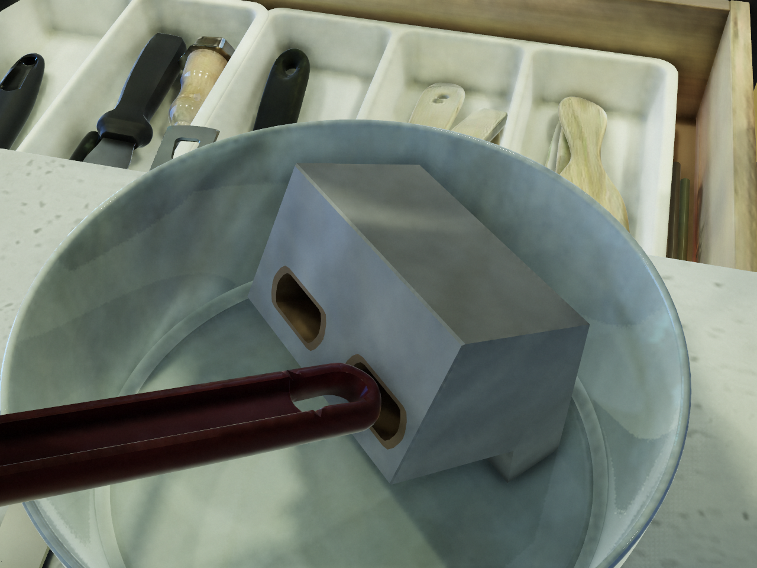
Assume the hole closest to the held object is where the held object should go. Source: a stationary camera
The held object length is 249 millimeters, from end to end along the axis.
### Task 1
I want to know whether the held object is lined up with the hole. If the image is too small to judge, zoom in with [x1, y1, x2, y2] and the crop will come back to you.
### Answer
[70, 140, 480, 550]
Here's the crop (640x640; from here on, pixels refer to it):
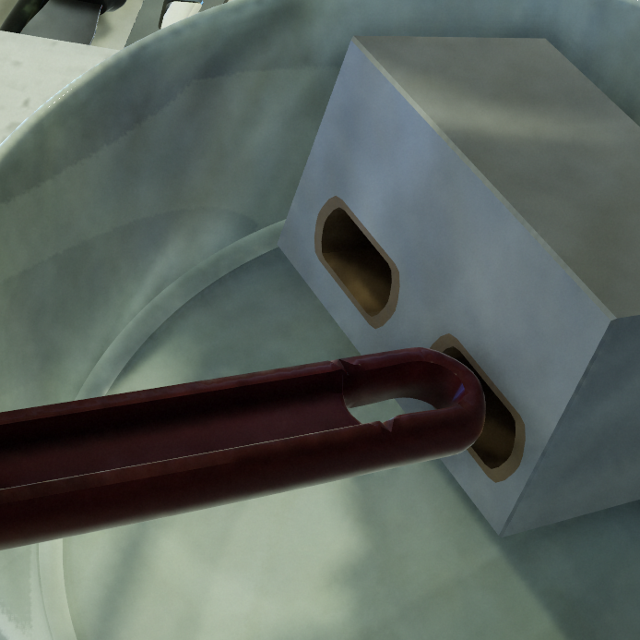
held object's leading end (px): (474, 393)
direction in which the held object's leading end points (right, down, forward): [0.77, -0.07, 0.63]
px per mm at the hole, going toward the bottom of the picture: 6.1
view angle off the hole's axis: 51°
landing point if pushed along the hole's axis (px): (486, 390)
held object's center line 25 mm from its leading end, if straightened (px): (348, 416)
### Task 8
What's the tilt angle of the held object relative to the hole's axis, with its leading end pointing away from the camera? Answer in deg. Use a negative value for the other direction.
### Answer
-1
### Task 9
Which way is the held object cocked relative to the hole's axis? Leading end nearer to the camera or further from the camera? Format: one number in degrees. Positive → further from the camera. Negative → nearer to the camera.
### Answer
-1
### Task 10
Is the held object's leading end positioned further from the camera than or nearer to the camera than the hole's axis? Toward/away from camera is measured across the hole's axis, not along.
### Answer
nearer
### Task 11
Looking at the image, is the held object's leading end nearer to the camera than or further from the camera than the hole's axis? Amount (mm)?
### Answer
4.4 mm nearer
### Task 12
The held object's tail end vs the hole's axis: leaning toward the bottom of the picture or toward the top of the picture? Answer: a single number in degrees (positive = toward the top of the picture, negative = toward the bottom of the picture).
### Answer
0
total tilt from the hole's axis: 1°
